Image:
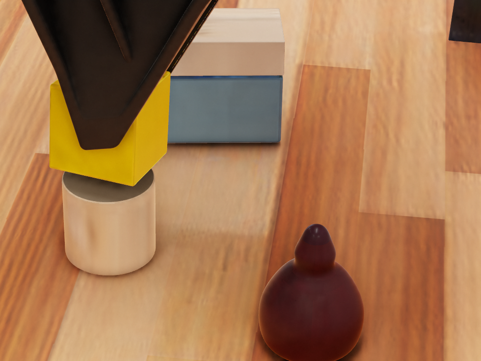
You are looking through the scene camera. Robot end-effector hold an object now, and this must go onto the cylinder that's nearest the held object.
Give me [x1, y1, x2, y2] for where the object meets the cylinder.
[30, 50, 210, 230]
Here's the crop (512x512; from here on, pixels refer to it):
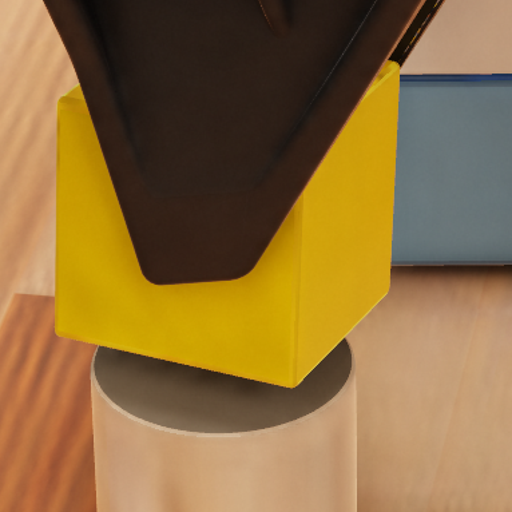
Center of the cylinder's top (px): (223, 360)
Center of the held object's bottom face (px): (224, 315)
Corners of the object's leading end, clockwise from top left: (52, 338), (160, 242), (391, 292), (293, 392)
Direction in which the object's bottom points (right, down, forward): [-0.07, 0.89, 0.45]
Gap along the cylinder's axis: 6.5 mm
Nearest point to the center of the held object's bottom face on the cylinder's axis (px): (221, 312)
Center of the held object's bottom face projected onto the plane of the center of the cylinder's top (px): (226, 363)
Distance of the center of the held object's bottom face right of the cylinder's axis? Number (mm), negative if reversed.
0.3
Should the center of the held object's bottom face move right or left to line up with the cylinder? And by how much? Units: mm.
Left, 0.3 mm
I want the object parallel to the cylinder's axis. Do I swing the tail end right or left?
Left
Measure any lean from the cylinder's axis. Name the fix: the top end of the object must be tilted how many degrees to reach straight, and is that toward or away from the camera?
6 degrees toward the camera
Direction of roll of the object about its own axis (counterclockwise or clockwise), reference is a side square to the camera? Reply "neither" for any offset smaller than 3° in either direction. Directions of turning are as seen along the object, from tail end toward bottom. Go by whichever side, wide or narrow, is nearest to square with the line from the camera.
Clockwise
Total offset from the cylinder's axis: 0.6 mm
